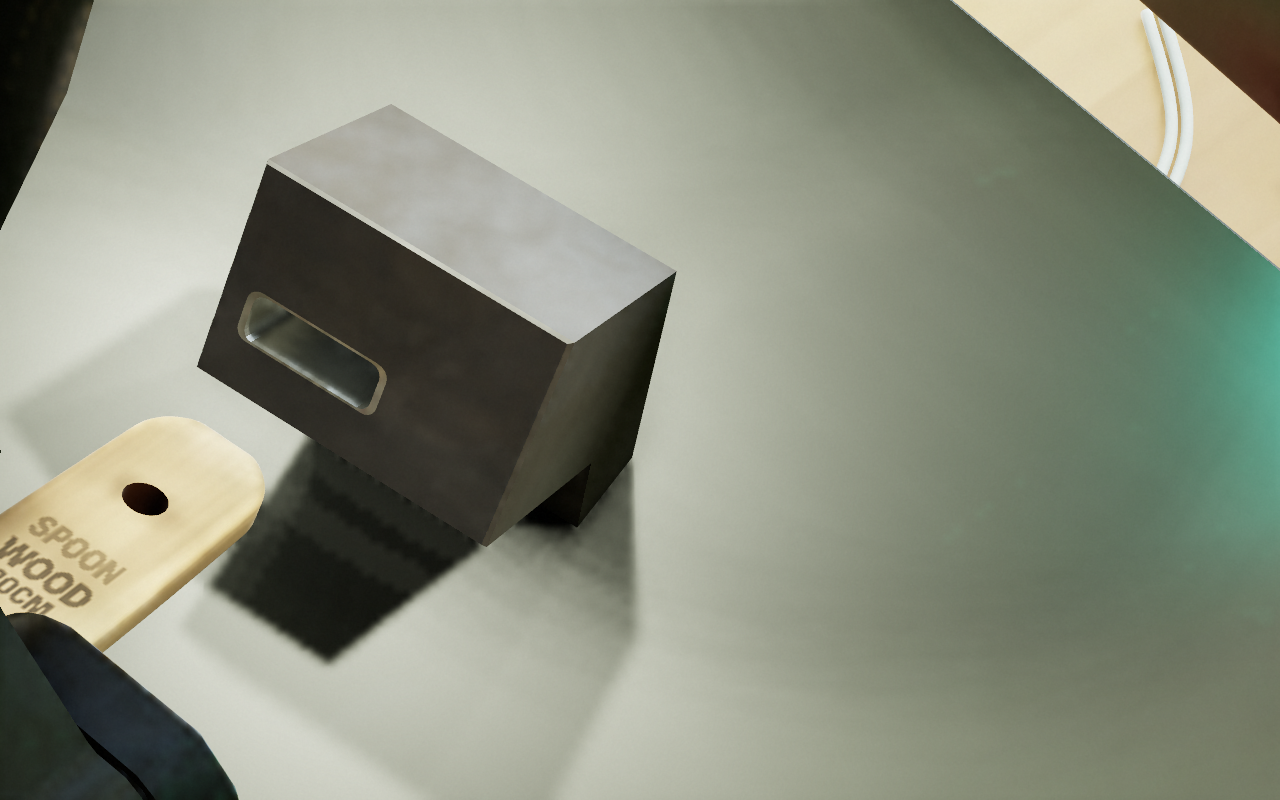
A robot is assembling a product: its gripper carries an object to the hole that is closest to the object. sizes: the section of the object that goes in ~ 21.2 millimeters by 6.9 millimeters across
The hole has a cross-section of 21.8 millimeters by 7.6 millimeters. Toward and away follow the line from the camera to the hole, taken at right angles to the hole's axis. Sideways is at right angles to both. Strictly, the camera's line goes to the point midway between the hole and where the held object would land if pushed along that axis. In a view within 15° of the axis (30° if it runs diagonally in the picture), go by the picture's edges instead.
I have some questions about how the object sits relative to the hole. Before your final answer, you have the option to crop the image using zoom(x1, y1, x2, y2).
zoom(0, 160, 560, 720)
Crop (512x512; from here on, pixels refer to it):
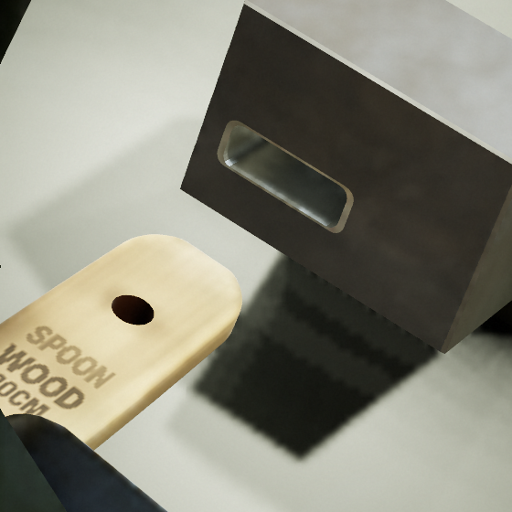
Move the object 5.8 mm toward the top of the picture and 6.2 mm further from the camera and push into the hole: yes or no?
No. That move goes the wrong way. Swing the object's tail end 3° toward the top of the picture and 2° nearer to the camera, pivoting on its leading end. Turn it 3° anticlockwise, as seen from its tail end. Shift the object 5.8 mm toward the top of the picture and 6.2 mm nearer to the camera. Then guide it straight in.
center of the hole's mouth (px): (284, 176)
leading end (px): (205, 268)
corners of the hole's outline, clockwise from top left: (234, 121), (350, 191), (334, 231), (220, 161)
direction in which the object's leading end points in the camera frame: [0.41, -0.38, 0.83]
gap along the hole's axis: 20.4 mm
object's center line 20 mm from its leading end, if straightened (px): (127, 316)
